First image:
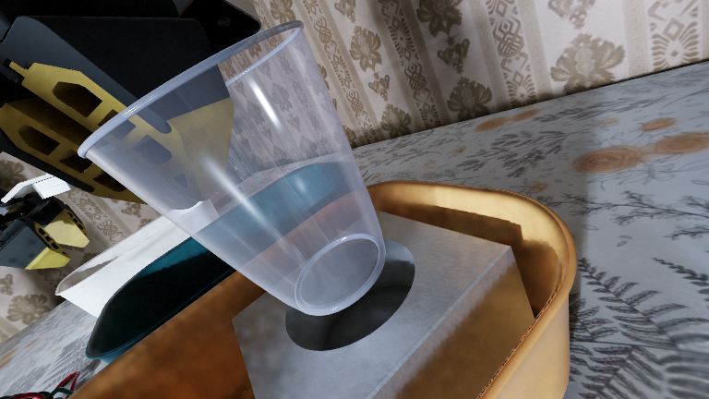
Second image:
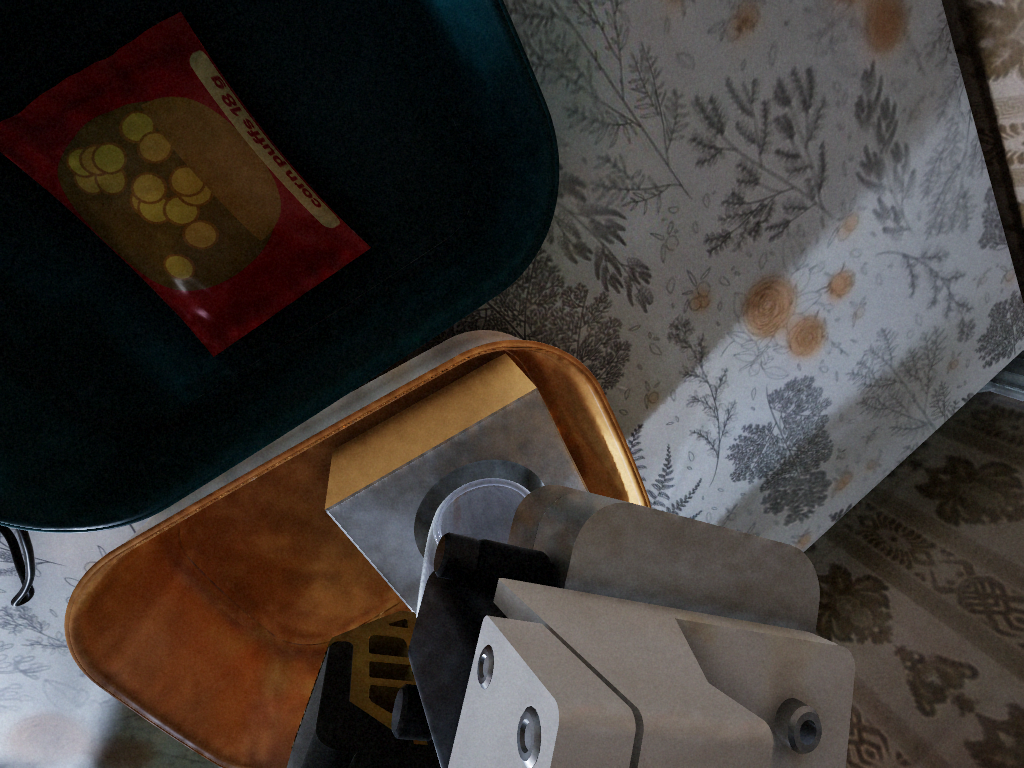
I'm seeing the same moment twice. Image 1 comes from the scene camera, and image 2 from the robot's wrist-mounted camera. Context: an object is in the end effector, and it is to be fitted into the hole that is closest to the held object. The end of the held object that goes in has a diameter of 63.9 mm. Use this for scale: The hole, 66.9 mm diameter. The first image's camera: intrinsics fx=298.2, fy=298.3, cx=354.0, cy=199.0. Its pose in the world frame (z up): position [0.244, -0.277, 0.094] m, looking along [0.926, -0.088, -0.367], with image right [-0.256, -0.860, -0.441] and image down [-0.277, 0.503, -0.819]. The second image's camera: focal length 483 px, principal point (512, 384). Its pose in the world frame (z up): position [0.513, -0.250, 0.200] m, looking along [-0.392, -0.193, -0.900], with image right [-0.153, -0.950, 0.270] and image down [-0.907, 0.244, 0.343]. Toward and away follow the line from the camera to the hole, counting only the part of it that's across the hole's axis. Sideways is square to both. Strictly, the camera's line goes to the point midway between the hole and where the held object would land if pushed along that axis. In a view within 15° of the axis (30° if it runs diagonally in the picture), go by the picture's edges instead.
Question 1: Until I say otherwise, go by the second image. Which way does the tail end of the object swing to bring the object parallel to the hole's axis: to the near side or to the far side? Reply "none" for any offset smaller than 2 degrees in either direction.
near side
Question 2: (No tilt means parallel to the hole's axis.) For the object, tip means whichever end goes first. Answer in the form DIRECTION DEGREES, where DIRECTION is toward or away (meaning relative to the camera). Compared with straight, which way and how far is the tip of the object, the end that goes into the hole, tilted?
toward 3
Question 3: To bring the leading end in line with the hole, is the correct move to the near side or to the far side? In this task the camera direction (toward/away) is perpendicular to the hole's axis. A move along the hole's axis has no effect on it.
far side
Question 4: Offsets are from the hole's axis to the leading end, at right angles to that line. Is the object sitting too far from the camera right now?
No
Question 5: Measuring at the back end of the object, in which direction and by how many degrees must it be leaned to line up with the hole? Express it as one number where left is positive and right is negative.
-4°
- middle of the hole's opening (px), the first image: (347, 285)
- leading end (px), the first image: (340, 271)
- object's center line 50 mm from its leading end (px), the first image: (279, 190)
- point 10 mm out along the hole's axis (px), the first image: (337, 269)
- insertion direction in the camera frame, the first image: [0.44, 0.82, 0.37]
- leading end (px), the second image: (485, 521)
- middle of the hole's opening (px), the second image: (484, 521)
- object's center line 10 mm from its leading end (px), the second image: (489, 535)
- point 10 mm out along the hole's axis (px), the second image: (489, 534)
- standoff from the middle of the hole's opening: 5.8 mm
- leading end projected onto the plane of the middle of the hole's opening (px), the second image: (483, 513)
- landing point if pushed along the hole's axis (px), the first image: (345, 280)
